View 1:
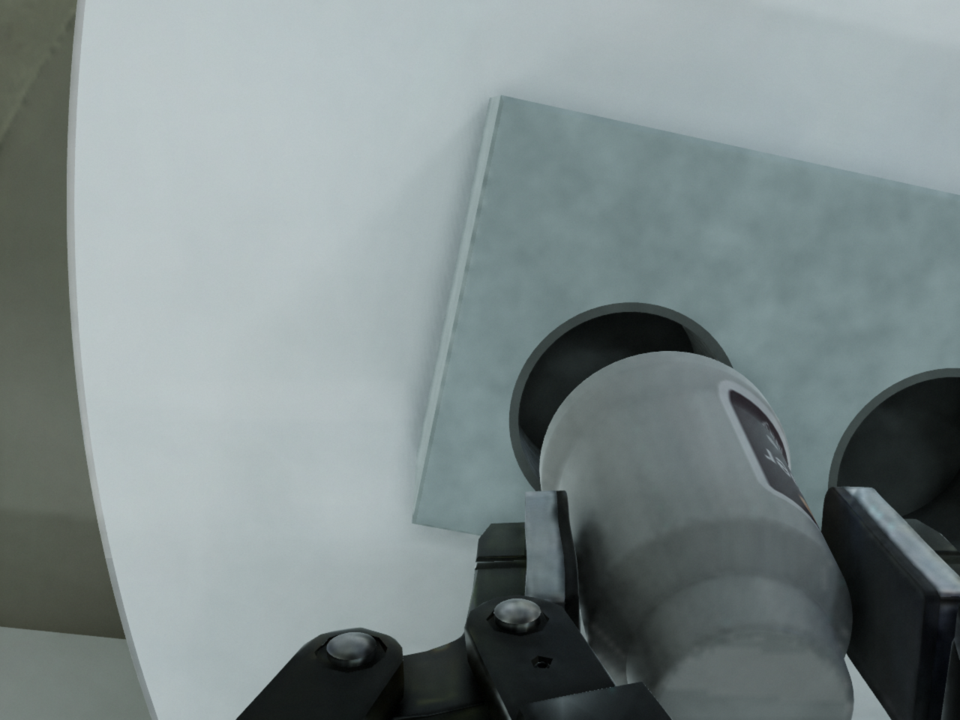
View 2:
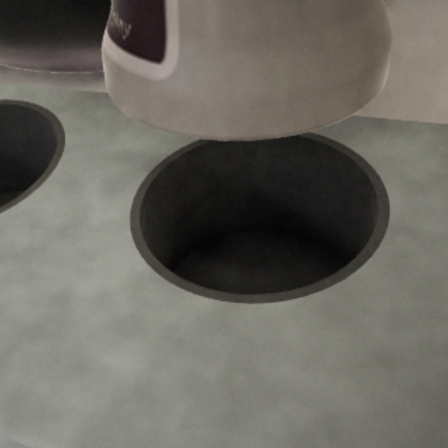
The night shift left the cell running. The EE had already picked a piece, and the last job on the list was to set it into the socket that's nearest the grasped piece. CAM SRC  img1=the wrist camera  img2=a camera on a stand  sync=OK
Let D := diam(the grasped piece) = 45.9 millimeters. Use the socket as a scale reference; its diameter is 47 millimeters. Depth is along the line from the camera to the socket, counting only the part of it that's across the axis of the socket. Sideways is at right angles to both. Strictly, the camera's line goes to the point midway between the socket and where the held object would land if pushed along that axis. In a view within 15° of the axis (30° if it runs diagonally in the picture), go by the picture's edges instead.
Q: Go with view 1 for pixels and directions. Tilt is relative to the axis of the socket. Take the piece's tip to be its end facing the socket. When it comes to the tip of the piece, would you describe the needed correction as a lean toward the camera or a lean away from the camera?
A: Away
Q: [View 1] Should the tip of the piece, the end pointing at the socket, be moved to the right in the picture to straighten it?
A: No
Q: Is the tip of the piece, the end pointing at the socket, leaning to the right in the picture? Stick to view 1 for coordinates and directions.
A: Yes
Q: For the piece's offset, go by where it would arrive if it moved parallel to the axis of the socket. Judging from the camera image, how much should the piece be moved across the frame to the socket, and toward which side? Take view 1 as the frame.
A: 1 mm toward the left
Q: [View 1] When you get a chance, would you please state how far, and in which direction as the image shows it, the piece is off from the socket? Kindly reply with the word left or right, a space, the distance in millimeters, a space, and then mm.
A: right 1 mm
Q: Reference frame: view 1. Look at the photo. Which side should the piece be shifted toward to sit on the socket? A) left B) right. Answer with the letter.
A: A
